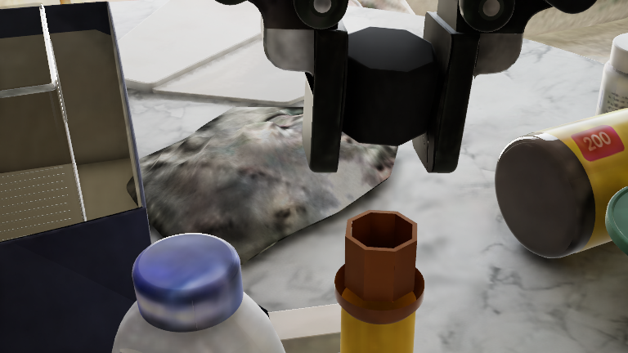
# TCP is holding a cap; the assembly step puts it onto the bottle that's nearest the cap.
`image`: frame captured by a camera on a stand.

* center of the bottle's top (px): [381, 229]
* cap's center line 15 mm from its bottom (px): [385, 71]
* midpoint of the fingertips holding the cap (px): [377, 158]
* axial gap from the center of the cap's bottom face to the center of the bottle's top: 36.2 mm
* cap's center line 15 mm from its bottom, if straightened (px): [379, 67]
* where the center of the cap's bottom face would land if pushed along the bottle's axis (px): [374, 233]
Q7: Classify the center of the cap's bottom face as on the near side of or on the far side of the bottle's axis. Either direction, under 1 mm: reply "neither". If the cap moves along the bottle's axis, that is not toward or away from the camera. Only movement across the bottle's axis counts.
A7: near side
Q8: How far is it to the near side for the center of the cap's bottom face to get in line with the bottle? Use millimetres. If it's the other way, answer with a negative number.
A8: -2.0
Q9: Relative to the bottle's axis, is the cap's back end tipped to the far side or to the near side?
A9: near side
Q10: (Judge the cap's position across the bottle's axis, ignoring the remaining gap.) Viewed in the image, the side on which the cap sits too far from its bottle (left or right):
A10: Left
